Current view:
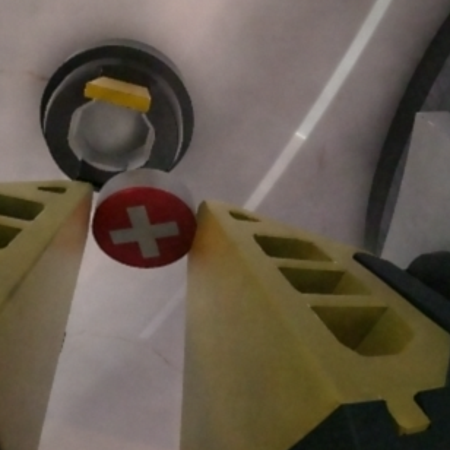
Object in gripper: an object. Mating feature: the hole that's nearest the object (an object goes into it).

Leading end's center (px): [146, 209]
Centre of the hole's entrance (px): [109, 143]
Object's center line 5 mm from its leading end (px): [144, 223]
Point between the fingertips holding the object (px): [146, 211]
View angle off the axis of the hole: 26°
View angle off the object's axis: 38°
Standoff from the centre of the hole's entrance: 3.71 cm
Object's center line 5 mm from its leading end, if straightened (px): [145, 222]
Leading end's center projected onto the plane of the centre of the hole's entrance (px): [151, 139]

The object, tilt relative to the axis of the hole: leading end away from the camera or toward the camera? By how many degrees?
4° toward

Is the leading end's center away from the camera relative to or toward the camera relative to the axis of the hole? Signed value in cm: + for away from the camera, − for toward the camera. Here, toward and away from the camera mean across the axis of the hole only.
-0.39

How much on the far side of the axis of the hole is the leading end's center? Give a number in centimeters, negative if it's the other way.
-0.39
